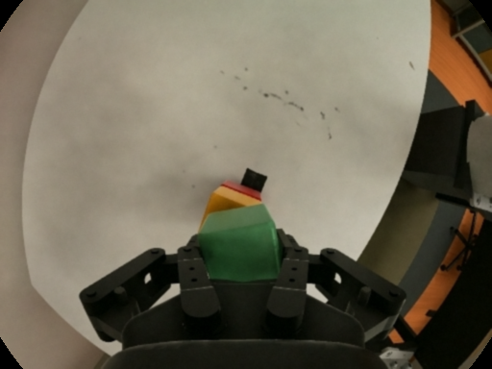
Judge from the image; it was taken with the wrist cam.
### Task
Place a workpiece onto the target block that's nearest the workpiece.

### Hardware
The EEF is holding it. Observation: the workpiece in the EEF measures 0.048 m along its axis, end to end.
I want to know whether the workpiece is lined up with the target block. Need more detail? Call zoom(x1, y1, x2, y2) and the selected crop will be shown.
zoom(160, 180, 310, 330)
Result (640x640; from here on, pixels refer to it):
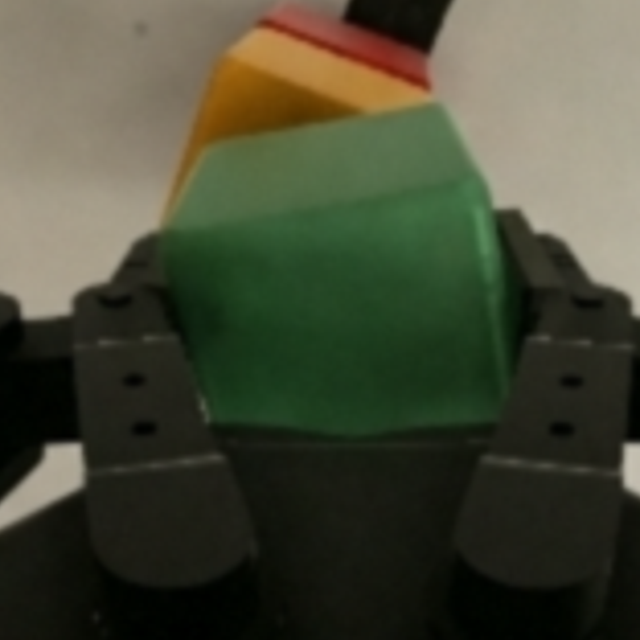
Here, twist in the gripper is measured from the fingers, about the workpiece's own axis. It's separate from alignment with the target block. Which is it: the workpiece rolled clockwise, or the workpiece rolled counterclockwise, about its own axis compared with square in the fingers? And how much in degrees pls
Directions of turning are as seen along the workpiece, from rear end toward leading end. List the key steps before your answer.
Across its leading end, its midline runs from [230, 253] to [464, 212]
Square in the fingers, that would run from [227, 233] to [466, 232]
So it's rolled about 11° counterclockwise
=> Counterclockwise, 11 degrees
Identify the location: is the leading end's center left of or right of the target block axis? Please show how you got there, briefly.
Leading end at [346, 234], target block at [287, 202]
Gap along the axis ≈ 7.5 mm
Pushed straight on, it lands at [349, 220]
Its miss has a component of 64.5 px right
Scale that way ≈ 4.88 px/mm
Offset = 64.5 / 4.88 = 13.2 mm
=> Right
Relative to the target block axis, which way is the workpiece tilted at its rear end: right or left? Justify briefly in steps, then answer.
Leading end at [346, 234]
30 mm back along its center line: [348, 304]
If it were straight, that would be at [334, 301]
The difference has a component of 15.3 px right
At about 6.09 px/mm, that's 15.3 / 6.09 = 2.5 mm
Its rear end leans asin(2.5 / 30) = 5° that way, so its leading end points left
=> Right
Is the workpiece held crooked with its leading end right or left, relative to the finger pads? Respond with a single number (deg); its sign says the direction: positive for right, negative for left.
-1
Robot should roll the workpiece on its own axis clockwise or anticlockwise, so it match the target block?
clockwise
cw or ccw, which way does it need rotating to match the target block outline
cw
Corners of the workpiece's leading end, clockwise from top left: [202, 141], [445, 97], [481, 315], [257, 354]
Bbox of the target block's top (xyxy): [149, 56, 438, 335]
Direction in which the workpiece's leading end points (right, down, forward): [-0.03, -0.15, 0.99]
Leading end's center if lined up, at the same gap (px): [282, 215]
